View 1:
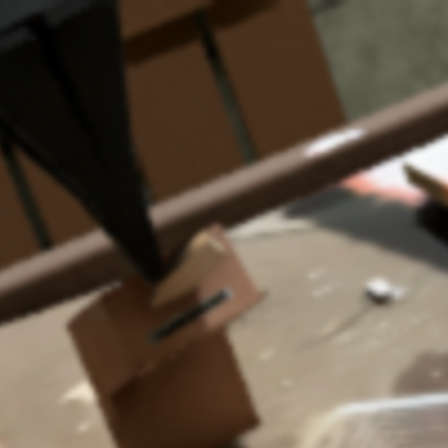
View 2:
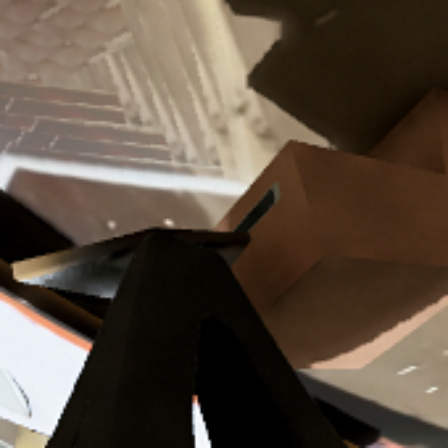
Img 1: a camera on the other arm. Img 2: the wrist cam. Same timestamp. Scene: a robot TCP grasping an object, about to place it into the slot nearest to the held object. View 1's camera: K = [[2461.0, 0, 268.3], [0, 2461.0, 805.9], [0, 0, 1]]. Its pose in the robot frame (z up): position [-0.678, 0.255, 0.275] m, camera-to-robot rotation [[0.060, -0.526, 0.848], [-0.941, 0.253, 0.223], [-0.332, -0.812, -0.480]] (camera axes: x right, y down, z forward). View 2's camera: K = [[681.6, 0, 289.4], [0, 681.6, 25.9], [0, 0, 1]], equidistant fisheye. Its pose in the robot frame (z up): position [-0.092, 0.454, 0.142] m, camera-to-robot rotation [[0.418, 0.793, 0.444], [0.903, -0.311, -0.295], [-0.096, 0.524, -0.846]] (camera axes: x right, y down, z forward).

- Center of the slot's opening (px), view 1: (189, 315)
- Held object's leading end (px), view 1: (179, 293)
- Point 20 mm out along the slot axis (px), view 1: (208, 301)
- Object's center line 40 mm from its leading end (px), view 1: (206, 236)
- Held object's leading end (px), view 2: (235, 262)
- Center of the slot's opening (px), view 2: (238, 233)
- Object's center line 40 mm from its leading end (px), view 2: (20, 274)
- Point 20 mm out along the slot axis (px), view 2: (140, 217)
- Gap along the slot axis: 2 mm
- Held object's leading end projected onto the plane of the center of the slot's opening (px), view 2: (246, 263)
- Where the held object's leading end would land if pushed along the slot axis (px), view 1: (177, 294)
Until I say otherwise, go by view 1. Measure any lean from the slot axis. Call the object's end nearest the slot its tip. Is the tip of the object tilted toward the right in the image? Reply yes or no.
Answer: yes
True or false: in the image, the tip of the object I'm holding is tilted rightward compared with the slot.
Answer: True
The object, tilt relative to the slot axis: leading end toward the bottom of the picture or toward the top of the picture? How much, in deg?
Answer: Down, 10.5°
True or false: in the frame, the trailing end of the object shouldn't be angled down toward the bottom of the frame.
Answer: False
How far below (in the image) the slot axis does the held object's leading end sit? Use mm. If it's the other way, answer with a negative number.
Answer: -6
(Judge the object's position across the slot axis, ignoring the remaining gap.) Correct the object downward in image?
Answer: Yes
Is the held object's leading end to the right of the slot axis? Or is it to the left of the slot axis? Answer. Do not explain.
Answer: Left
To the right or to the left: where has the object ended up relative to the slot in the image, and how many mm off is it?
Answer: To the left, 4 mm
